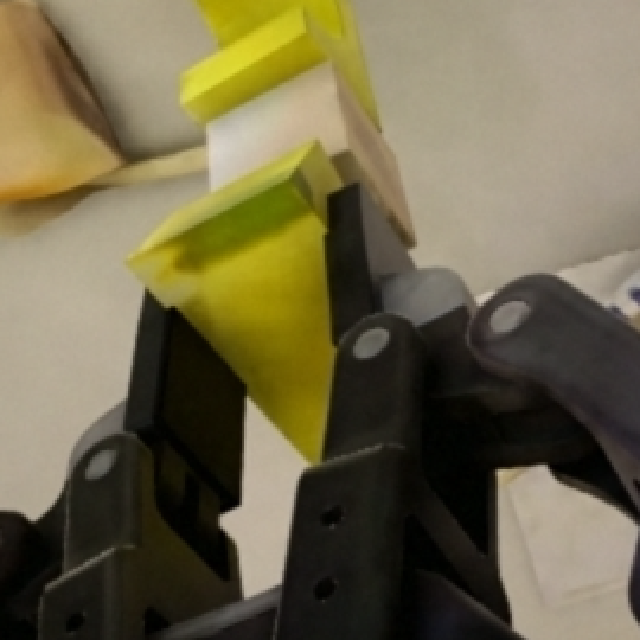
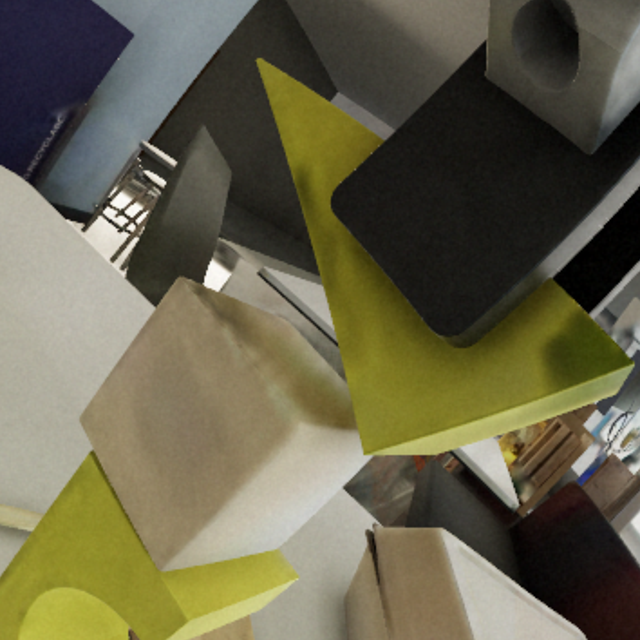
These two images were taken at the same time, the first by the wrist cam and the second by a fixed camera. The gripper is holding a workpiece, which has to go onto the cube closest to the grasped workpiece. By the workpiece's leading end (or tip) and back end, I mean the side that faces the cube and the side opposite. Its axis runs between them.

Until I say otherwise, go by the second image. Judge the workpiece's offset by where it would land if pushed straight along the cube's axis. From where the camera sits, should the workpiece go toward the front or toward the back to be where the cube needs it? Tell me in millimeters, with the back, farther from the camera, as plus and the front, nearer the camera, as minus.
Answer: -6 mm
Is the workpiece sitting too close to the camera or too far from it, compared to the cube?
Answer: Too far
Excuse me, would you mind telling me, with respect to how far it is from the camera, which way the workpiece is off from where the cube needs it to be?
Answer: Too far from the camera
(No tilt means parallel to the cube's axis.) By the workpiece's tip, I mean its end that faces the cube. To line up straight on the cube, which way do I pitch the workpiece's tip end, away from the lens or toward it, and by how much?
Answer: Toward the lens, 15.9°
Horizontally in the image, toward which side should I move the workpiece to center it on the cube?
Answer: The right.
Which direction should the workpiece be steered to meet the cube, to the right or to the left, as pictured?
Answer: It should be steered to the right.
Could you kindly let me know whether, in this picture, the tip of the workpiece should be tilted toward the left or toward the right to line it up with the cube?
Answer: The tip should be tilted toward the right.
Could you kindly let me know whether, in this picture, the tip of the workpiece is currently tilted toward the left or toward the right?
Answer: The tip is tilted toward the left.
